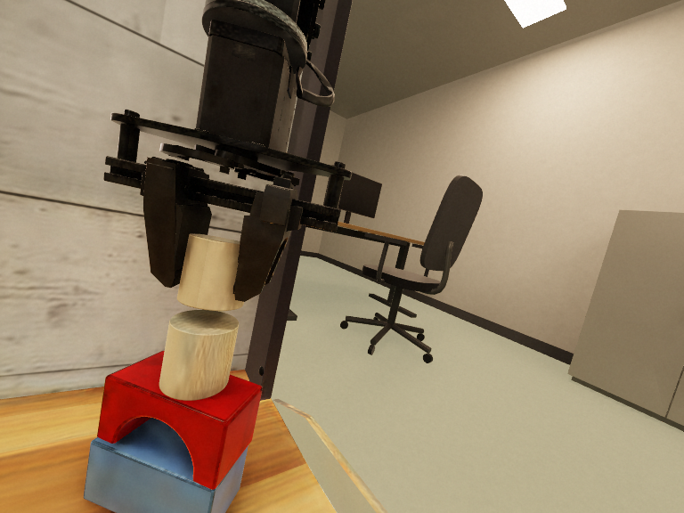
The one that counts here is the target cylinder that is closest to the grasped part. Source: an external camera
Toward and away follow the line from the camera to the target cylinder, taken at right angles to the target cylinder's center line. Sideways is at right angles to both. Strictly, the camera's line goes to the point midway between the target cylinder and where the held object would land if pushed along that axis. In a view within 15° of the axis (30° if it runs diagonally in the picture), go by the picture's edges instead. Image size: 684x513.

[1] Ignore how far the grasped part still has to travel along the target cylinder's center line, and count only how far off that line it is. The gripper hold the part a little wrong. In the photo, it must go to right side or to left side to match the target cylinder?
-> Left side

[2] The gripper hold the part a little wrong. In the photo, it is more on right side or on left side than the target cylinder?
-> Right side

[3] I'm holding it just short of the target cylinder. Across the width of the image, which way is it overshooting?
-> To the right.

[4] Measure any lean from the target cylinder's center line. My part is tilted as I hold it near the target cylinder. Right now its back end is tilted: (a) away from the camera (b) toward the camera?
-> a

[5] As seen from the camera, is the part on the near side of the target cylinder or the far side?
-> far

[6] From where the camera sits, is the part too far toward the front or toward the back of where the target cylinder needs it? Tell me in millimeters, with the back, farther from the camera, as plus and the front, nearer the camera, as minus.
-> +4.9 mm
